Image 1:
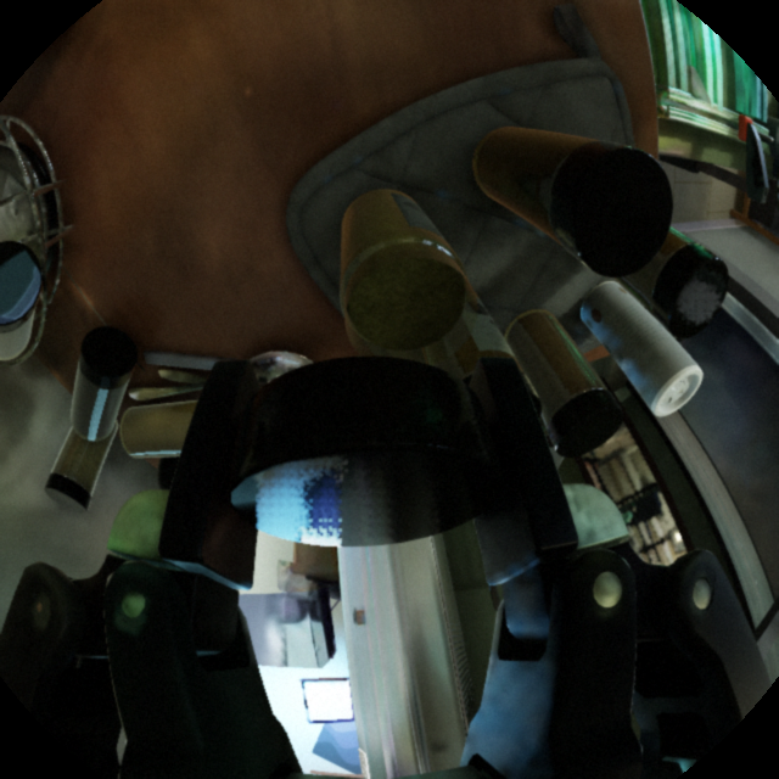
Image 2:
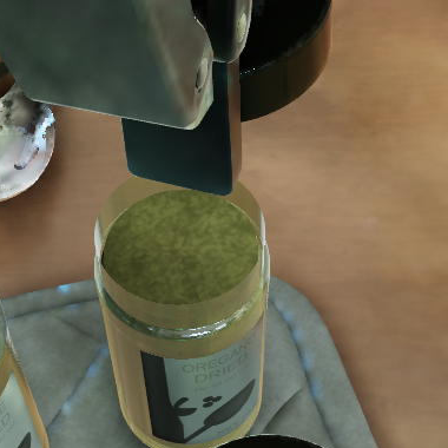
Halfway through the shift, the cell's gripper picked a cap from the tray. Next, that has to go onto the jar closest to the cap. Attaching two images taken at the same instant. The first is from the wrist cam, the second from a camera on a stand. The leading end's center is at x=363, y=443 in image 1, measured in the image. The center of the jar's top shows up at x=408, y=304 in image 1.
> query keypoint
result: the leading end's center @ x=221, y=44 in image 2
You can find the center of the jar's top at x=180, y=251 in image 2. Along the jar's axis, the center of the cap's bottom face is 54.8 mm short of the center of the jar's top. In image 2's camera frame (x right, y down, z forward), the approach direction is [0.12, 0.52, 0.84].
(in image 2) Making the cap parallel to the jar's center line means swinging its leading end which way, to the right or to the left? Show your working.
Leading end at x=221, y=44
10 mm back along its center line: x=217, y=7
If it were straight, that would be at x=220, y=8
The difference has a component of 3.2 px to the left
At about 5.17 px/mm, that's 3.2 / 5.17 = 0.6 mm
Its rear end leans asin(0.6 / 10) = 3° that way, so its leading end points to the right
So: Left
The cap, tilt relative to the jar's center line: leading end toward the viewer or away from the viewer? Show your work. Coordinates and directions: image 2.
If it were straight, the cap would be seen about 44° from end-on
It's seen about 46° from end-on
Its rear end leans 46 - 44 = 2° away from the viewer, so its leading end points toward the viewer
So: Toward
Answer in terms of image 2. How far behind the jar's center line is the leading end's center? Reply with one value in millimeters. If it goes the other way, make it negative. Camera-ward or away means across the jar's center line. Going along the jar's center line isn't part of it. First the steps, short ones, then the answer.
Image 2: leading end at x=221, y=44, jar at x=180, y=251
Image 1: leading end at x=363, y=443, jar at x=408, y=304
Let g be the gap along the axis, d the offset away from image 2's camera, and s the offset to the right in image 2
s ≈ 10.6 mm
In image 2 it looks 41.5 mm out along the axis: 0.55 g + 0.84 d - 0.03 s = 41.5
In image 1 it looks -14.5 mm across the axis (right is positive): -1.0 d - 0.04 s = -14.5
Solving: g = 54.5 mm, d = 14.1 mm
So: 14.1
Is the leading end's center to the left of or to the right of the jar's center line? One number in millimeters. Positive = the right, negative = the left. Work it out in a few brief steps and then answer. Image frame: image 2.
Leading end at x=221, y=44, jar at x=180, y=251
Gap along the axis ≈ 54.8 mm
Pushed straight on, it lands at x=222, y=202
Its miss has a component of 43.9 px to the right
Scale that way ≈ 4.13 px/mm
Offset = 43.9 / 4.13 = 10.6 mm
So: 10.6
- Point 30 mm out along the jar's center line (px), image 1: x=426, y=368
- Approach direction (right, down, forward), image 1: [-0.11, -0.71, 0.69]
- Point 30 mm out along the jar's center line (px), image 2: x=175, y=176
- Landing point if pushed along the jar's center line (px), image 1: x=354, y=292
